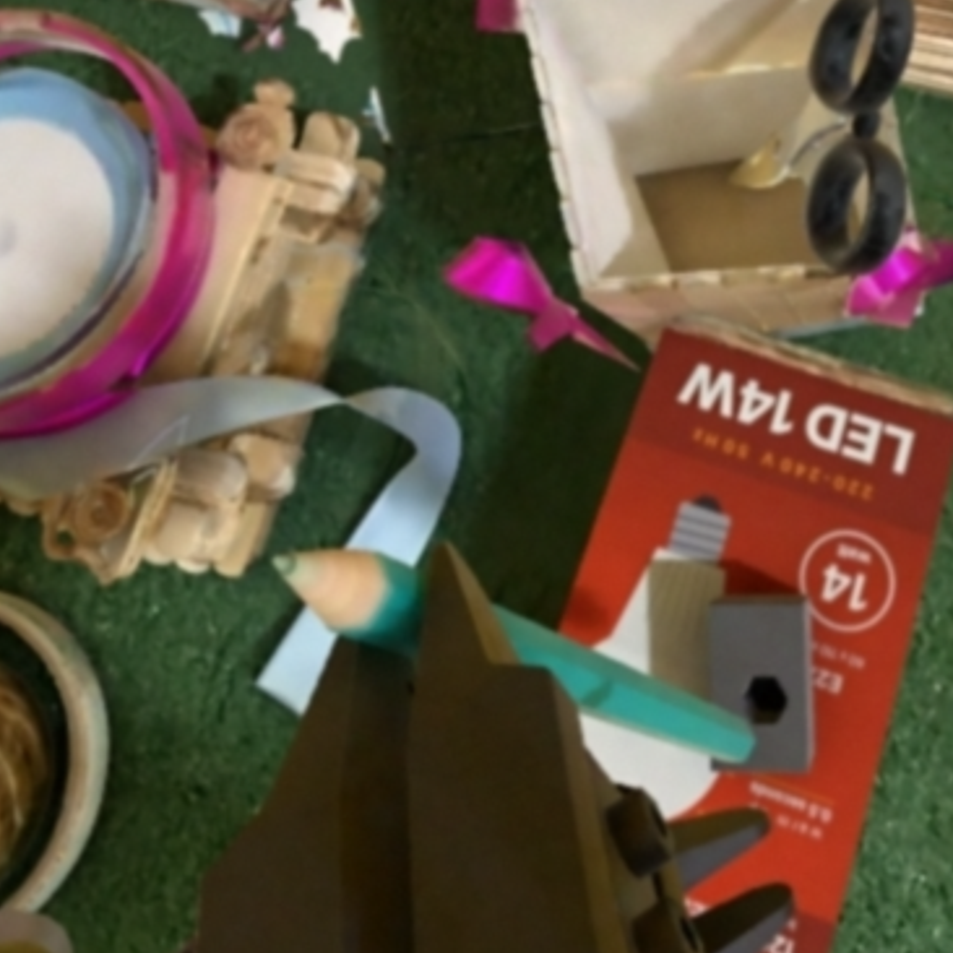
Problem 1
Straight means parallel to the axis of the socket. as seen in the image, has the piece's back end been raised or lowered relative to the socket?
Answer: it's been raised.

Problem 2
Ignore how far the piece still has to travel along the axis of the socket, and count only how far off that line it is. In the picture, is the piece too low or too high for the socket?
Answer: It's too low in the picture.

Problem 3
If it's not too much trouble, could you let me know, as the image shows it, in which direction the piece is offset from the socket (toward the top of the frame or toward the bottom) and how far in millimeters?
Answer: Toward the bottom of the frame, 2.9 mm

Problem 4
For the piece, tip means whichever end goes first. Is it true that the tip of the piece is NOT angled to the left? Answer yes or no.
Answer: yes

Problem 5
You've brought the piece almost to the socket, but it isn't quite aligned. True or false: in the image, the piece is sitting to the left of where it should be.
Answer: True

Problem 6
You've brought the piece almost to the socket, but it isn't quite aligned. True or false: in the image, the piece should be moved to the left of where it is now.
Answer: False
